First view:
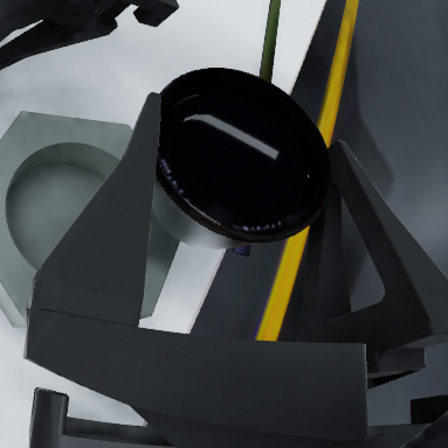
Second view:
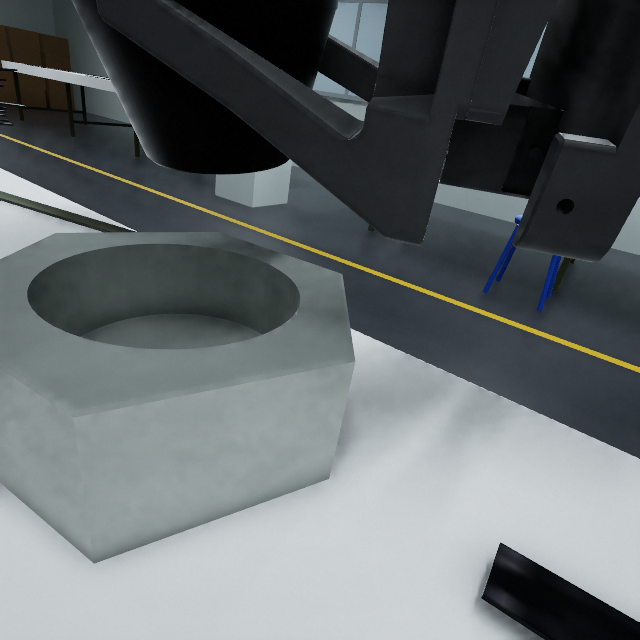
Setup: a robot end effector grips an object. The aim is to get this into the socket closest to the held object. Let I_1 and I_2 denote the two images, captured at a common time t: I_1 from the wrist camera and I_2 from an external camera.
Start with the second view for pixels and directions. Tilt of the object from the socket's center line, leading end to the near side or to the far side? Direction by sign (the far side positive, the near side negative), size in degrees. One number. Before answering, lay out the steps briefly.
If it were straight, the object would be seen about 83° from end-on
It's seen about 76° from end-on
Its tail end leans 83 - 76 = 7° to the near side, so its leading end points to the far side
Answer: 7
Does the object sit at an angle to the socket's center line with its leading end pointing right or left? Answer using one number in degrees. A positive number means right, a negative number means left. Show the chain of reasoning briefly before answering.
Leading end at [222, 153]
30 mm back along its center line: [212, 36]
If it were straight, that would be at [227, 39]
The difference has a component of 15.2 px left
At about 3.85 px/mm, that's 15.2 / 3.85 = 3.9 mm
Its tail end leans asin(3.9 / 30) = 7° that way, so its leading end points right
Answer: 7
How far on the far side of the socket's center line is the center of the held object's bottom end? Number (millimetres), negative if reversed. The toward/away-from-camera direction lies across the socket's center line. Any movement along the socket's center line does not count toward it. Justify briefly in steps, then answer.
The second view: leading end at [222, 153], socket at [177, 283]
The first view: leading end at [203, 198], socket at [81, 212]
Let g be the gap along the axis, d the offset away from the second view's camera, and s the offset to the right in the second view
s ≈ 11.1 mm
In the second view it looks 40.3 mm out along the axis: 0.92 g + 0.4 d - 0.02 s = 40.3
In the first view it looks 36.3 mm out along the axis: 0.41 g + 0.77 d - 0.48 s = 36.3
Solving: g = 26.7 mm, d = 39.8 mm
Answer: 39.8
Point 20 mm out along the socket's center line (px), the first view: [97, 196]
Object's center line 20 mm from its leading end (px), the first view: [223, 174]
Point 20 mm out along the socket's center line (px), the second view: [177, 203]
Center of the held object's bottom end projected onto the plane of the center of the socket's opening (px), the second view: [218, 239]
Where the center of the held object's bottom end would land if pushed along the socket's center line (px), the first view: [172, 218]
